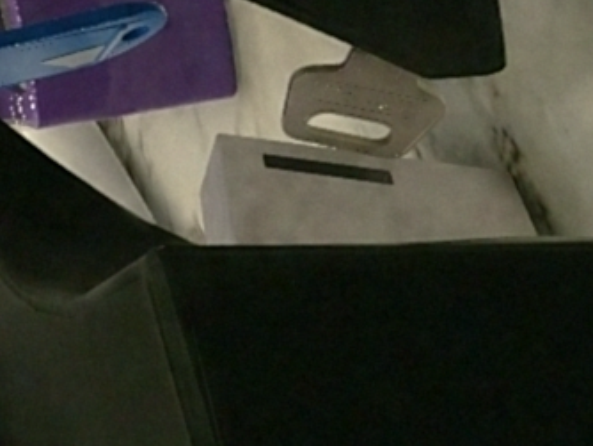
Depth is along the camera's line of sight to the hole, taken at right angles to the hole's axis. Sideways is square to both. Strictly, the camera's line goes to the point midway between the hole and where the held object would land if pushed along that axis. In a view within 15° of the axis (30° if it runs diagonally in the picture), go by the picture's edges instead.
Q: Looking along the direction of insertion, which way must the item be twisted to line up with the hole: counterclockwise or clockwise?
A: counterclockwise
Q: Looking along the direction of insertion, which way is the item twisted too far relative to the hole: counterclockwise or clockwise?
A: clockwise
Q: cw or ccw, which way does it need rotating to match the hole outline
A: ccw
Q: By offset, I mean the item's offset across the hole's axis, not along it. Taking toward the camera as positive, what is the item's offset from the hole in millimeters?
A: 14 mm
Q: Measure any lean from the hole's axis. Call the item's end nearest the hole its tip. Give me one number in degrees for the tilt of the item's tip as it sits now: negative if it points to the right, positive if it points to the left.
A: +4°
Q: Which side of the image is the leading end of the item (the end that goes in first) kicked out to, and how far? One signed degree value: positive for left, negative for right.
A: 4°
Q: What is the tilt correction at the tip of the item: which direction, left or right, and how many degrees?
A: Right, 4°
